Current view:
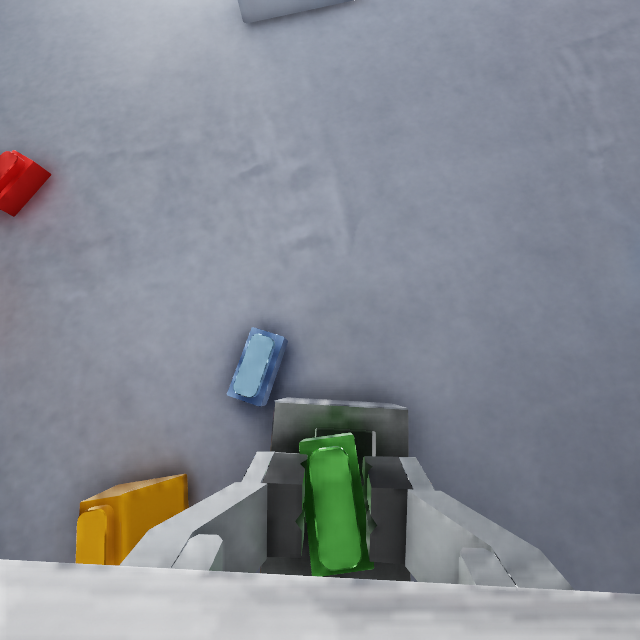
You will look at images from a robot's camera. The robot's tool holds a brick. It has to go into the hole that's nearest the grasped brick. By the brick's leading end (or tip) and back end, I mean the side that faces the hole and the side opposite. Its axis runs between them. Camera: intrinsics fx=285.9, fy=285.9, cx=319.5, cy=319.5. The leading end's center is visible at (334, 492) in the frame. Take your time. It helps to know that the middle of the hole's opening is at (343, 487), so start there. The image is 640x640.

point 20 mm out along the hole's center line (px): (346, 514)
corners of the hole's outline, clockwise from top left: (315, 427), (375, 431), (374, 554), (308, 548)
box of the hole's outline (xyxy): [308, 427, 375, 554]

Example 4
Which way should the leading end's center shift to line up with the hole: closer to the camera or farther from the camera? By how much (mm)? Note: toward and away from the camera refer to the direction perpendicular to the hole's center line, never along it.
farther, 1.6 mm

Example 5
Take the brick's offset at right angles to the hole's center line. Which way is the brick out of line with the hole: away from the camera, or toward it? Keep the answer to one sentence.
It is out of line toward the camera.
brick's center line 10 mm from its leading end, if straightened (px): (334, 505)
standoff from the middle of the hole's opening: 8.8 mm

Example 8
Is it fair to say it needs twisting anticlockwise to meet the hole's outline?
No

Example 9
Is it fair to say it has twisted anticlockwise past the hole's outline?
Yes

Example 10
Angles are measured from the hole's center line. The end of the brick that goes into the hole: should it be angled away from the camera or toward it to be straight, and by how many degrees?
Toward the camera, 6°

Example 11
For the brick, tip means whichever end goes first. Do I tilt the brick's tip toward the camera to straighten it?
Yes.
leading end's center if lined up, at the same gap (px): (344, 497)
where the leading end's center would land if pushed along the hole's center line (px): (334, 482)
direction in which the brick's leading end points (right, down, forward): [0.04, 0.33, 0.94]

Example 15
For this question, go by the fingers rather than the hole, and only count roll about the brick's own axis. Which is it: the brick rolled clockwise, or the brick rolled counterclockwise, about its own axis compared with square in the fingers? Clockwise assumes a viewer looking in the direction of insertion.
counterclockwise
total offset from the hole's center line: 3.4 mm
